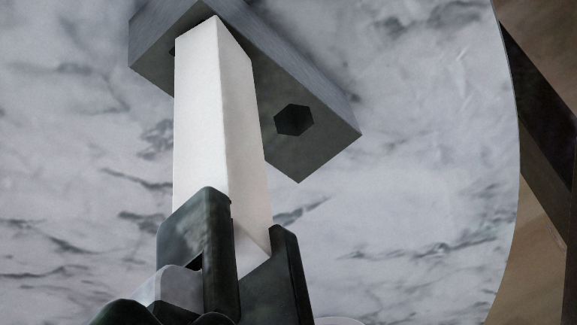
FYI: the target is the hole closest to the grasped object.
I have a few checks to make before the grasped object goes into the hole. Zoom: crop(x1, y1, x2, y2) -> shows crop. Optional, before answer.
crop(80, 0, 330, 250)
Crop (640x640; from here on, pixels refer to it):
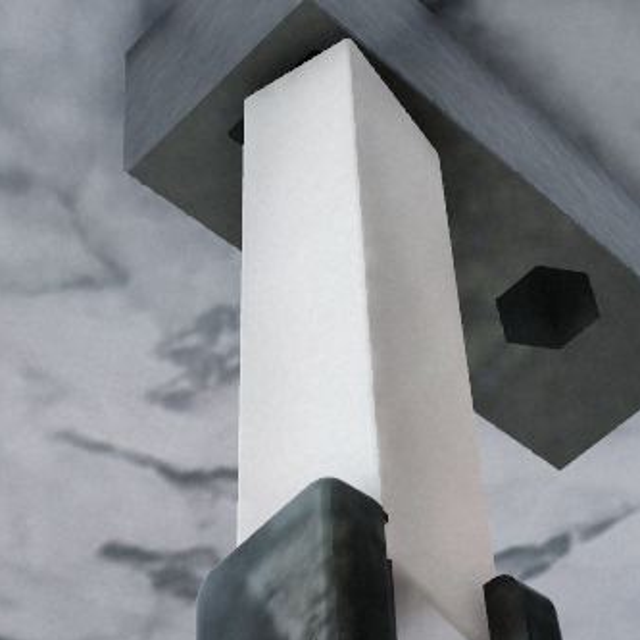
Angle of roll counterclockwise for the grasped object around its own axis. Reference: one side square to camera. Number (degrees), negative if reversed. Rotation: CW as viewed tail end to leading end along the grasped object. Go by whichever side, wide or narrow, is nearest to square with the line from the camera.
31
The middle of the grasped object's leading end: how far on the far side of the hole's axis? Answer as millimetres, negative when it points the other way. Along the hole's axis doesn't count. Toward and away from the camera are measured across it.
-3.7
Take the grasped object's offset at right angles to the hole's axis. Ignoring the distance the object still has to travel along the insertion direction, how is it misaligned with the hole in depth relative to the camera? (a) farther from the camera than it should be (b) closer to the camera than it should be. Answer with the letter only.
b
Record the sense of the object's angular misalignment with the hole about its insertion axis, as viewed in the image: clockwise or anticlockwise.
clockwise
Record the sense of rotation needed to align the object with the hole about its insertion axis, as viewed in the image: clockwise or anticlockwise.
anticlockwise
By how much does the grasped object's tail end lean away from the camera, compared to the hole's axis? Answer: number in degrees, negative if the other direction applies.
0
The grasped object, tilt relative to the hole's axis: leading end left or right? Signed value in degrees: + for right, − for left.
3
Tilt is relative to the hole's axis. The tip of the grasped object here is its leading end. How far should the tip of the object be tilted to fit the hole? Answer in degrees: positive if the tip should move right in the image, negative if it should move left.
-3°
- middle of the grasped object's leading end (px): (343, 126)
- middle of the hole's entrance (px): (332, 140)
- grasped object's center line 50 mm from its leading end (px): (358, 357)
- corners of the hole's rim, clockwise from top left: (224, 133), (315, 46), (436, 146), (348, 225)
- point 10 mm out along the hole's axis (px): (338, 179)
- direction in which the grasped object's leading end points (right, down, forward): [-0.12, -0.68, 0.72]
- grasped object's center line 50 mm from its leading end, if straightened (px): (381, 354)
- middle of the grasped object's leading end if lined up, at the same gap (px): (334, 150)
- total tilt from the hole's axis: 3 degrees
